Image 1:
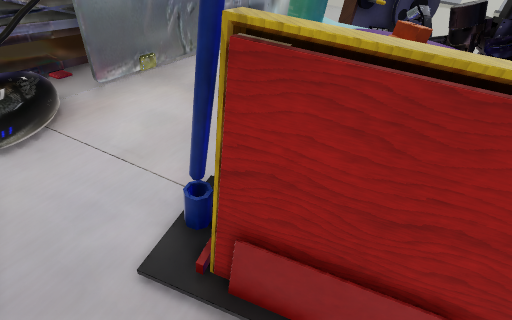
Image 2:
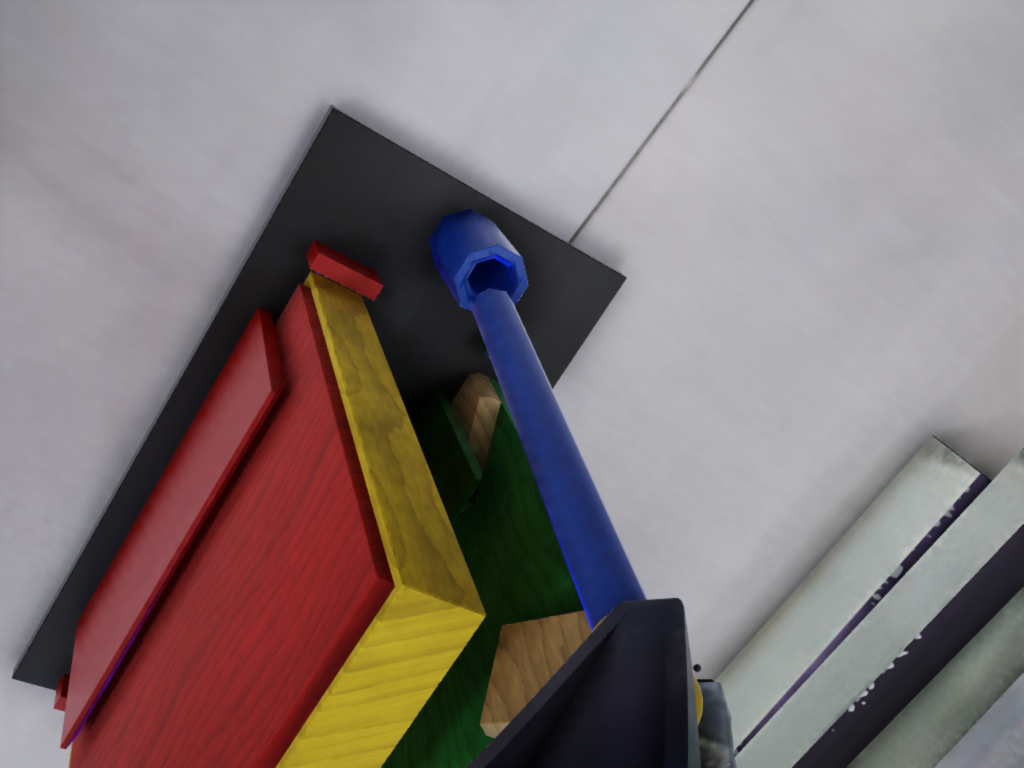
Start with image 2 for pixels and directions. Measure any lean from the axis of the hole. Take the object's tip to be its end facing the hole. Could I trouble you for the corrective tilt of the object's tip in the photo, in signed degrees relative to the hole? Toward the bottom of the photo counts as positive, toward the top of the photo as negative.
+4°

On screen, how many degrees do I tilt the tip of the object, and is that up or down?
4°, down

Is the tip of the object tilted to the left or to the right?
The tip is tilted to the right.

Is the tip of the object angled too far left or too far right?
Too far right

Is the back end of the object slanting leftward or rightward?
It slants leftward.

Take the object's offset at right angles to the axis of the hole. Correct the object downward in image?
Yes

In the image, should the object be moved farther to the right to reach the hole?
Yes
